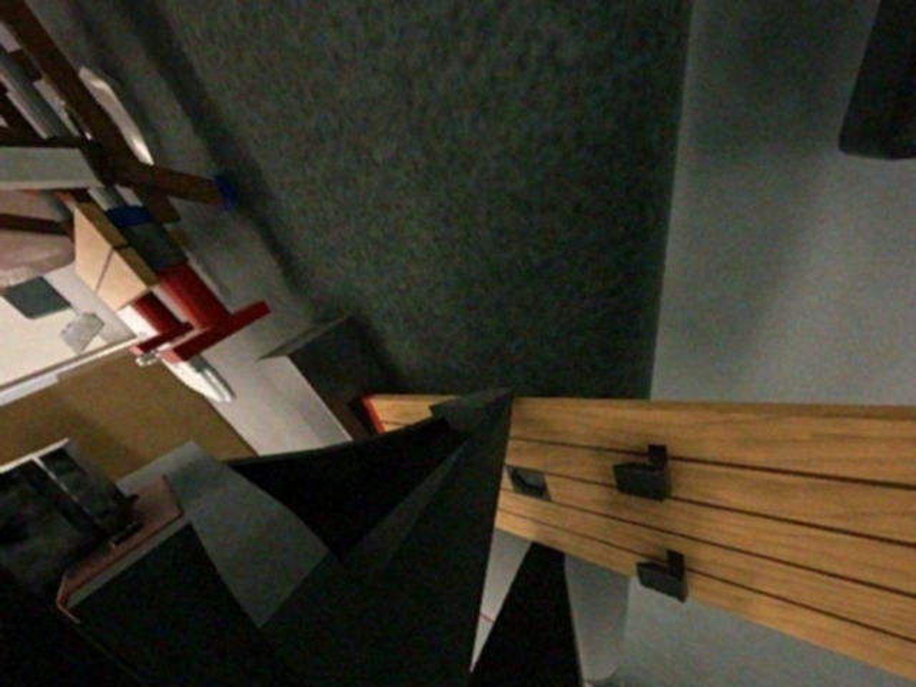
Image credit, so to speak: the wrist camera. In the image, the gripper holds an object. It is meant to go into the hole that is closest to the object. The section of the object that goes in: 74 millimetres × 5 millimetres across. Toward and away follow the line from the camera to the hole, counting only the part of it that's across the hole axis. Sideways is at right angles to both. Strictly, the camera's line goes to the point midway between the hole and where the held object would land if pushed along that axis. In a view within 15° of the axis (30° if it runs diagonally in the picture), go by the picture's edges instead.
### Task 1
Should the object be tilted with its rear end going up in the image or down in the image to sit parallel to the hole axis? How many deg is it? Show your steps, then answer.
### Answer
Leading end at [392, 448]
50 mm back along its center line: [456, 462]
If it were straight, that would be at [456, 464]
The difference has a component of 2.7 px up in the image
At about 2.23 px/mm, that's 2.7 / 2.23 = 1.2 mm
Its rear end leans asin(1.2 / 50) = 1° that way, so its leading end points down in the image
So: 1° down
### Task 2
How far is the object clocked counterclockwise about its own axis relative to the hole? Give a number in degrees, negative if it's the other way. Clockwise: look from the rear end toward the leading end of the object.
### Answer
-8
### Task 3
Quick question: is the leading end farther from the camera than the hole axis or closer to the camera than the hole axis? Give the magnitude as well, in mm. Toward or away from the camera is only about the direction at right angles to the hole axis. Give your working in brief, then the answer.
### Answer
Leading end at [392, 448], hole at [386, 447]
Gap along the axis ≈ 4.0 mm
Pushed straight in, it lands at [388, 447]
Its miss has a component of 2.1 px farther from the camera
Scale that way ≈ 1.29 px/mm
Offset = 2.1 / 1.29 = 1.6 mm
So: 1.6 mm farther
